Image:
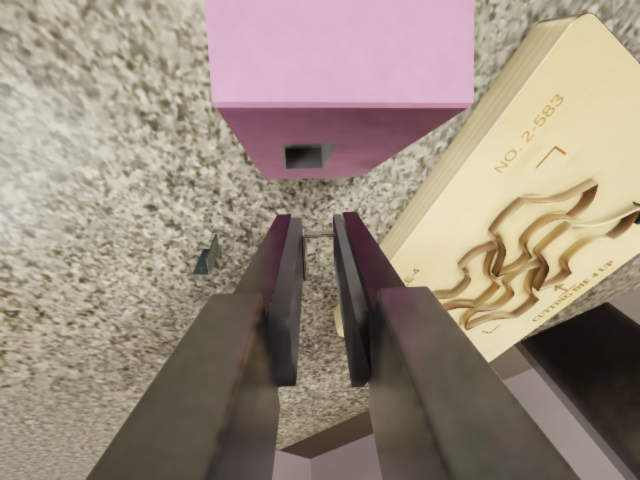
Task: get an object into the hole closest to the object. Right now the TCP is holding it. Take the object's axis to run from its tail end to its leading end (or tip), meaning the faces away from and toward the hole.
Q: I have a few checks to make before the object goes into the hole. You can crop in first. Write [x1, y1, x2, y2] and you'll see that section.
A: [220, 60, 430, 270]
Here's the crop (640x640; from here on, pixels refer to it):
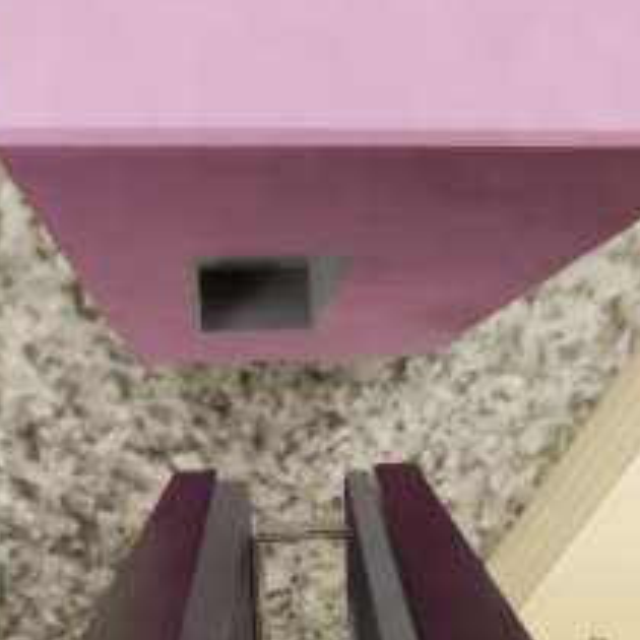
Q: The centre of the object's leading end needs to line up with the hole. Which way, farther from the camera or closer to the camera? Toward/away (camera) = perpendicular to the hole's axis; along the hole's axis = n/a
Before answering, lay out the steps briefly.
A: Leading end at [299, 525], hole at [264, 301]
Gap along the axis ≈ 22.7 mm
Pushed straight in, it lands at [289, 292]
Its miss has a component of 7.4 px closer to the camera
Scale that way ≈ 2.46 px/mm
Offset = 7.4 / 2.46 = 3.0 mm
So: farther
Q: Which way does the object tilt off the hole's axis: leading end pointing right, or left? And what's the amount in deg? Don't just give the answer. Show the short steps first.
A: Leading end at [299, 525]
10 mm back along its center line: [303, 624]
If it were straight, that would be at [304, 624]
The difference has a component of 0.7 px left
At about 9.9 px/mm, that's 0.7 / 9.9 = 0.1 mm
Its tail end leans asin(0.1 / 10) = 1° that way, so its leading end points right
So: 1° right
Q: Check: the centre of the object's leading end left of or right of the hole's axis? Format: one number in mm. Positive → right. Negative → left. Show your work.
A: Leading end at [299, 525], hole at [264, 301]
Gap along the axis ≈ 22.7 mm
Pushed straight in, it lands at [289, 292]
Its miss has a component of 25.7 px right
Scale that way ≈ 10.06 px/mm
Offset = 25.7 / 10.06 = 2.6 mm
So: 2.6
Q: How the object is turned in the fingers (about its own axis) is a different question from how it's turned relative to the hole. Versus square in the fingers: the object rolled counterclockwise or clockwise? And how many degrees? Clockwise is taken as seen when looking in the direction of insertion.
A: 1° clockwise
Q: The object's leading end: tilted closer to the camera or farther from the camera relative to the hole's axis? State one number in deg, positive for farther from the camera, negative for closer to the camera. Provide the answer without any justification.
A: 0
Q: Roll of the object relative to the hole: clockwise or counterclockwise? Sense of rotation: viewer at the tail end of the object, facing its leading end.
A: counterclockwise
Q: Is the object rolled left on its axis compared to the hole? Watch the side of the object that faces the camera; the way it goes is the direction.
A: yes
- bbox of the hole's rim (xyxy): [194, 258, 351, 331]
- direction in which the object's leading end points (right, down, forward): [-0.04, -1.00, -0.08]
